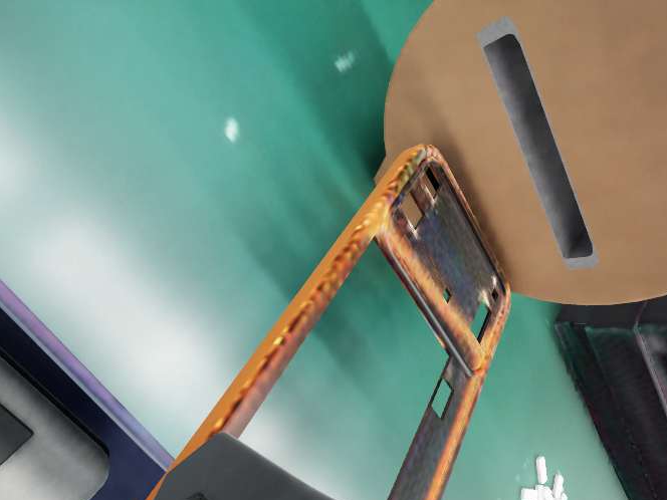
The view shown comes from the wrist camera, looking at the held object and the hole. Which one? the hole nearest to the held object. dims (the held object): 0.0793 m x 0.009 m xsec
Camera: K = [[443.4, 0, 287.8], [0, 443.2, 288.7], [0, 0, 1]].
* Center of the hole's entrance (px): (542, 156)
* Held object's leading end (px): (467, 222)
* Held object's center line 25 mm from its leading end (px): (446, 264)
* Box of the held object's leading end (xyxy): [423, 147, 507, 285]
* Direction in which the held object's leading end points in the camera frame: [0.52, -0.68, 0.52]
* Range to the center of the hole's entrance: 17.7 cm
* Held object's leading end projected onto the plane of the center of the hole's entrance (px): (479, 209)
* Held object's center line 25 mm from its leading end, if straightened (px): (435, 257)
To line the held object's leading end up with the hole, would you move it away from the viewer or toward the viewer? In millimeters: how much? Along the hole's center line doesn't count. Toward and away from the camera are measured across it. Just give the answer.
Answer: Toward, 31 mm
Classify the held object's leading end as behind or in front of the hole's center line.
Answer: Behind
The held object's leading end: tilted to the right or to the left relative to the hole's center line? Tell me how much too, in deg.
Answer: Left, 10 deg
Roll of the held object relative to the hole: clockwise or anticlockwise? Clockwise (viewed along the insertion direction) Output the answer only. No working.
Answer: Clockwise
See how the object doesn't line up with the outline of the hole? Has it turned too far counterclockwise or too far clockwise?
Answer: clockwise
